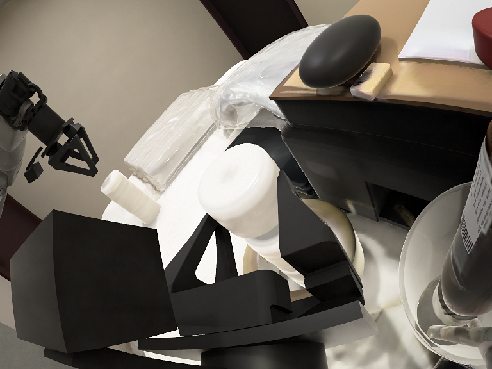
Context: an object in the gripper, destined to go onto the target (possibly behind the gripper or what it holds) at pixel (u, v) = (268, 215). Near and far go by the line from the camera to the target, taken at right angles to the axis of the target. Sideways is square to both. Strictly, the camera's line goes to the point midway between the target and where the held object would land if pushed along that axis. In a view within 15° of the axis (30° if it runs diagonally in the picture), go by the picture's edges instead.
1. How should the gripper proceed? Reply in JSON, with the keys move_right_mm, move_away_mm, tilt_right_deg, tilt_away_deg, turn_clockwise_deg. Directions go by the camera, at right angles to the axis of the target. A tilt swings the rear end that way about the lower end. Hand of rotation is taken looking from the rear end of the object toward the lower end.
{"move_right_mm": -0.1, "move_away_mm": 0.2, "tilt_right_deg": 0, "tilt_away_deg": 3, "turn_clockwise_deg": 0}
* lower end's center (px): (256, 202)
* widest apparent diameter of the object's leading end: 77 px
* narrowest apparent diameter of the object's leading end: 54 px
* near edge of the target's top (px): (286, 234)
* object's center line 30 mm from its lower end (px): (232, 178)
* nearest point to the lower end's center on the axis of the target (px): (256, 202)
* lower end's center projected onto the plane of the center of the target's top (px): (268, 215)
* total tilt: 3°
